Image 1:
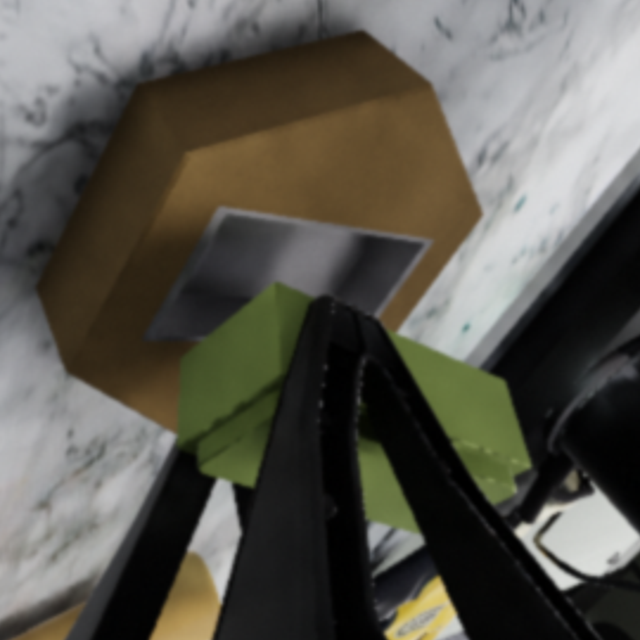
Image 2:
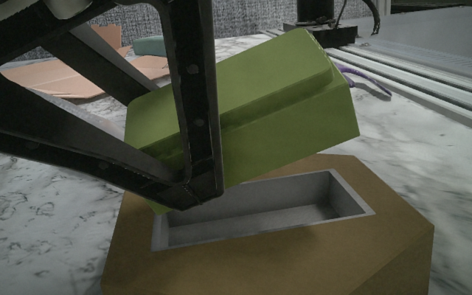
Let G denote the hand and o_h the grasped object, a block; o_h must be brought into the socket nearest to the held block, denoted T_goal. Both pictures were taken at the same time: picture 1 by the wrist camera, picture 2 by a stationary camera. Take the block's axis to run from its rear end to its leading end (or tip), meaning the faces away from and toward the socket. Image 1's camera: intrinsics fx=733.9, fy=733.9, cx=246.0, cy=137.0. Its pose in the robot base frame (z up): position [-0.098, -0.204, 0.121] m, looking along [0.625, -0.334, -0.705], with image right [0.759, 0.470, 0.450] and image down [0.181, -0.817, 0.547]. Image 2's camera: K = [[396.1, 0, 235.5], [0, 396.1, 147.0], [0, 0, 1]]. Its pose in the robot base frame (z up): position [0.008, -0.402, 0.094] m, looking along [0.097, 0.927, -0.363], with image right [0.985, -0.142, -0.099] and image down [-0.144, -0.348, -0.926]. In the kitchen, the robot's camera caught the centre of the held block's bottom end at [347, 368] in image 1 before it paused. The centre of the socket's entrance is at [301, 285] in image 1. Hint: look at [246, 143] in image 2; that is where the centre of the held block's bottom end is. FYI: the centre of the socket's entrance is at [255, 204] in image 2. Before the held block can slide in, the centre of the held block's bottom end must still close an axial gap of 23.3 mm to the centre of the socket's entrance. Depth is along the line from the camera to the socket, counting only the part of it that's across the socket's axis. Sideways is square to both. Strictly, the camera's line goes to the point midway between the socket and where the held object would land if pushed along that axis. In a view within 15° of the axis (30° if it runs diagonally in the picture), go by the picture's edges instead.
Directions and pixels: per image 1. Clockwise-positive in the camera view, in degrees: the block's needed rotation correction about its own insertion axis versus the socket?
-4°

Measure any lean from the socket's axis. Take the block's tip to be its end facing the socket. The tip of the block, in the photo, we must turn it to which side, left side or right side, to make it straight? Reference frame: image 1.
left

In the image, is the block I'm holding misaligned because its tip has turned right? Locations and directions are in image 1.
Yes

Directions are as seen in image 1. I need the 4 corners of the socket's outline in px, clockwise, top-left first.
[226, 213], [425, 243], [356, 338], [154, 336]

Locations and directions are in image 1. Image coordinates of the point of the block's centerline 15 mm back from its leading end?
[357, 439]

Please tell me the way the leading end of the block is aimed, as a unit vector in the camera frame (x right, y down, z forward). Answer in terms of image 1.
[-0.03, -0.68, 0.74]

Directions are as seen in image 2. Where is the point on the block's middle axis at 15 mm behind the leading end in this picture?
[228, 108]

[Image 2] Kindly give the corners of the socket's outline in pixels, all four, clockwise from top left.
[162, 196], [328, 170], [366, 213], [159, 248]

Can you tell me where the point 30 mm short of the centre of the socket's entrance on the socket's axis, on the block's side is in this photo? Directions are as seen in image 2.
[247, 121]

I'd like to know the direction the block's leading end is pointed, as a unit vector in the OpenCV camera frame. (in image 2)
[0.36, 0.69, 0.63]

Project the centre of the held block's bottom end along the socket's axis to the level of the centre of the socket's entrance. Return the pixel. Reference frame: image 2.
[252, 207]

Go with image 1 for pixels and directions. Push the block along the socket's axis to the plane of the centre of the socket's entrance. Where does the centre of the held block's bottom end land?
[292, 291]

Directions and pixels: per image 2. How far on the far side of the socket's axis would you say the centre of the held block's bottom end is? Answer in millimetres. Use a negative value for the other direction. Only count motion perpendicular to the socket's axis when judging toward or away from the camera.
-2.2

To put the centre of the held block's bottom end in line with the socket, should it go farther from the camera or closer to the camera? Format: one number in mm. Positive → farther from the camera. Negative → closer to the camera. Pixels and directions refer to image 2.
+2.2
